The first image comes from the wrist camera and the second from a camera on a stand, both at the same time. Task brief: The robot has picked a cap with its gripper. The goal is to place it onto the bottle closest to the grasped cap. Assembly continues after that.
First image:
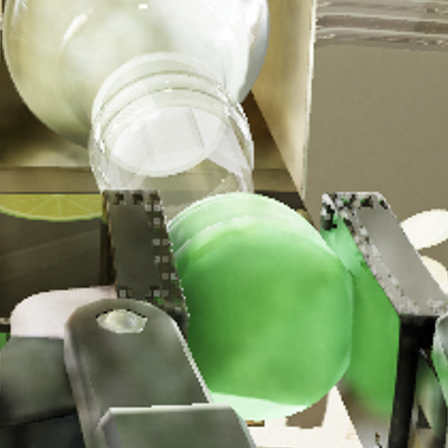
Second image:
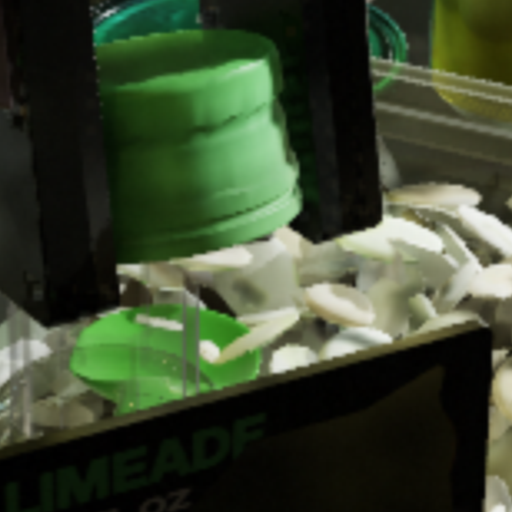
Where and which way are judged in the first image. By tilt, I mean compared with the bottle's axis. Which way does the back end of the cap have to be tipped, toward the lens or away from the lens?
Away from the lens
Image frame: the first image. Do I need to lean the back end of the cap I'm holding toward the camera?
No.
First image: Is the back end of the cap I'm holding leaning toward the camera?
Yes.
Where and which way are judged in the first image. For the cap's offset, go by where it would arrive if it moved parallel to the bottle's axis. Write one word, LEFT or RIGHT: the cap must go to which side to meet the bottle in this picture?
LEFT
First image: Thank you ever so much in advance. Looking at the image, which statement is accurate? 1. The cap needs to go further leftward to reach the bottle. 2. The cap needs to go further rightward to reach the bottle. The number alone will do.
1
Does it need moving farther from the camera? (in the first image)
No.
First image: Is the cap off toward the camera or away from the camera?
away from the camera
